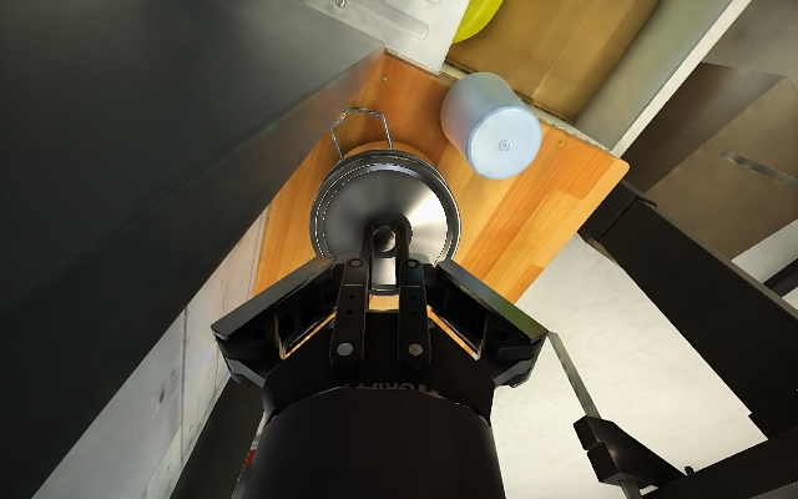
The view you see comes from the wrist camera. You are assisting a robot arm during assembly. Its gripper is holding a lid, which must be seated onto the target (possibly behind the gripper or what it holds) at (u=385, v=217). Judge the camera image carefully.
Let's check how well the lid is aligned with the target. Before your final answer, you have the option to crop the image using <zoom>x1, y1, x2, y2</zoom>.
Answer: <zoom>230, 110, 510, 390</zoom>
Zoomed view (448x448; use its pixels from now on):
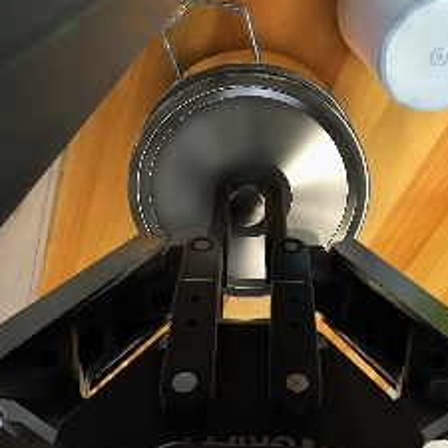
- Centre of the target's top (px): (248, 172)
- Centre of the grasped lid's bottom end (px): (249, 194)
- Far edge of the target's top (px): (245, 257)
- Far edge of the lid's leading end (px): (245, 294)
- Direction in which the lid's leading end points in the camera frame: [-0.01, -0.44, 0.90]
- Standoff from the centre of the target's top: 18 mm
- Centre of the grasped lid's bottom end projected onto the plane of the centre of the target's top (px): (249, 172)
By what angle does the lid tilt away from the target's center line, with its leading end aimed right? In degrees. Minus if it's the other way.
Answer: 0.6
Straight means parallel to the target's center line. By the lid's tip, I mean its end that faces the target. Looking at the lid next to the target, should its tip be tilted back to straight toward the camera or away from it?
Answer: Its tip should be tilted back toward the camera.
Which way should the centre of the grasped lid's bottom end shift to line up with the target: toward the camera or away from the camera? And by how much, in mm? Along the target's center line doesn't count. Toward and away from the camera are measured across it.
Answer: 0 mm
